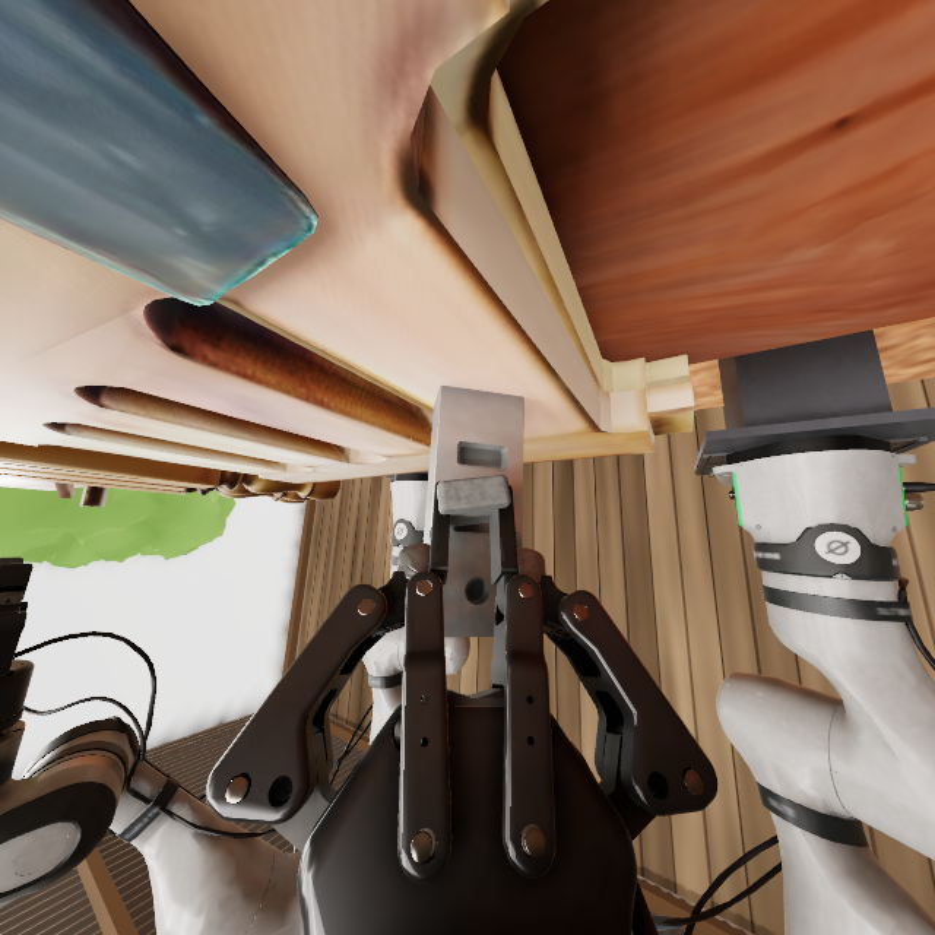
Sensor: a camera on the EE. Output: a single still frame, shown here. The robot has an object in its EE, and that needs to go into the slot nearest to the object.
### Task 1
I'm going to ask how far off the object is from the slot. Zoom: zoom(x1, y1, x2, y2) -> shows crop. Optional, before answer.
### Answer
zoom(380, 430, 530, 580)
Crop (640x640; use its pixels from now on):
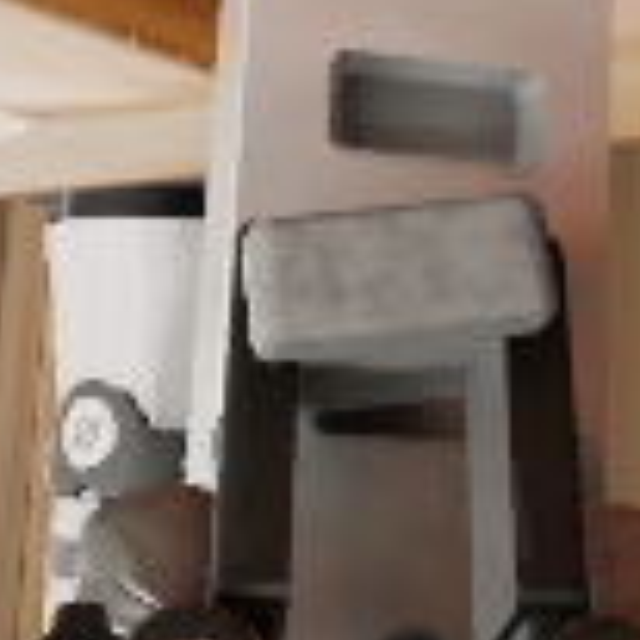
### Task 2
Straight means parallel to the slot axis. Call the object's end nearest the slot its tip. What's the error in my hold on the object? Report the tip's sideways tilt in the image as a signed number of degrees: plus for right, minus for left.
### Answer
7°
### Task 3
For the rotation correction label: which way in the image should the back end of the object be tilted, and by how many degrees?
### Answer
Right, 7°
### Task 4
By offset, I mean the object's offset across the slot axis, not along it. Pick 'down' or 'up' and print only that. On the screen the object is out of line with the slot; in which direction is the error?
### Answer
up
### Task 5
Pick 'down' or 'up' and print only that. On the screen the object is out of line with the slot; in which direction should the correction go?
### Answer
down
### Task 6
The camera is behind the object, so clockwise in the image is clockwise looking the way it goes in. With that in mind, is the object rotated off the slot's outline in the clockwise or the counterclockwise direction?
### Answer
It's rotated off in the counterclockwise direction.
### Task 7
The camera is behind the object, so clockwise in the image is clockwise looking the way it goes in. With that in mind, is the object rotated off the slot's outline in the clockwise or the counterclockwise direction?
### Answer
It's rotated off in the counterclockwise direction.
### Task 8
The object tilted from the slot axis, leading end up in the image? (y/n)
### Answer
No
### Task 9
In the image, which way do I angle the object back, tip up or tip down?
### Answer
Tip up
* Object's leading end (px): [365, 358]
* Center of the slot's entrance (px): [427, 385]
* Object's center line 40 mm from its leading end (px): [403, 269]
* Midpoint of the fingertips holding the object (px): [389, 272]
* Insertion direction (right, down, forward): [-0.22, 0.19, 0.96]
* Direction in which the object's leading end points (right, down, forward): [-0.09, 0.34, 0.94]
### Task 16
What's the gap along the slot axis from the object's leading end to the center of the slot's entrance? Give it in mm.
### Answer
Hard to tell from this far: roughly 2 to 21 mm. A closer look would help.
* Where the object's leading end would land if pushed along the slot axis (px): [347, 362]
